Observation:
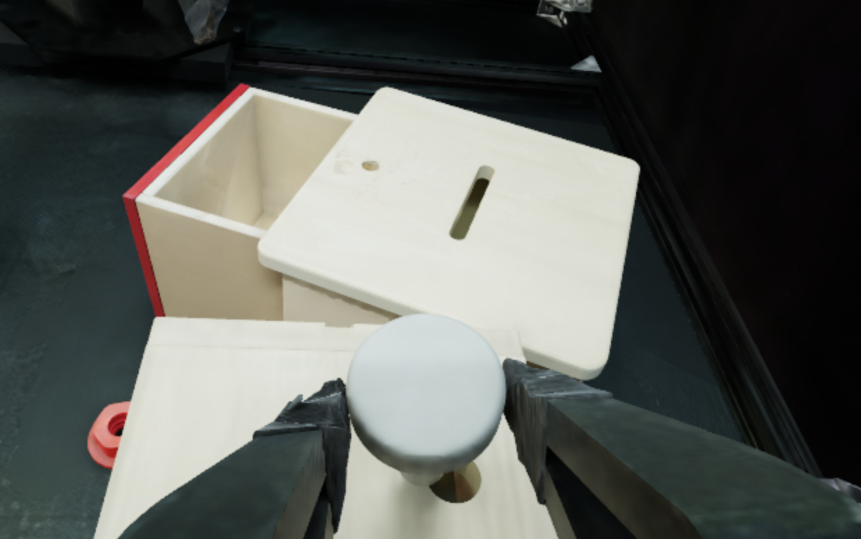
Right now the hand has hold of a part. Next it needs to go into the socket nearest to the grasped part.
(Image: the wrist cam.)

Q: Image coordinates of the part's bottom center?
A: [422, 461]
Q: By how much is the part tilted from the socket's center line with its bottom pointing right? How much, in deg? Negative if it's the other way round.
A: +3
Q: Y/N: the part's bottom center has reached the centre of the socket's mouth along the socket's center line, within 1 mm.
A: No
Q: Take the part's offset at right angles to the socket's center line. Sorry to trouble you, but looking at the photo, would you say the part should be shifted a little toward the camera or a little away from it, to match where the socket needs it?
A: away
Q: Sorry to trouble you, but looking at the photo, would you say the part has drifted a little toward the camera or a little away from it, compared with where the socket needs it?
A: toward
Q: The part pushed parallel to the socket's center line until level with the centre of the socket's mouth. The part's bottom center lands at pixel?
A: [417, 478]
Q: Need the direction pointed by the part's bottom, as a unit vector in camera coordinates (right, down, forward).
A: [0.01, 0.54, 0.84]
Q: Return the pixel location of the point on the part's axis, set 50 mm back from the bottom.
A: [425, 391]
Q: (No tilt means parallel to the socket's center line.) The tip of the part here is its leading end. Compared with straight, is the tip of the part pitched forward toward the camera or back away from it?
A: The tip is pitched back away from the camera.
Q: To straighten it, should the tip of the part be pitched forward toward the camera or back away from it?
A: The tip should be pitched forward toward the camera.
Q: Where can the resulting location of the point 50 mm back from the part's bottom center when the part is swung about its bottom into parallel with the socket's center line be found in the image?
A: [452, 354]
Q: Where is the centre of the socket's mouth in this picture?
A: [453, 476]
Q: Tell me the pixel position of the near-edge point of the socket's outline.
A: [446, 501]
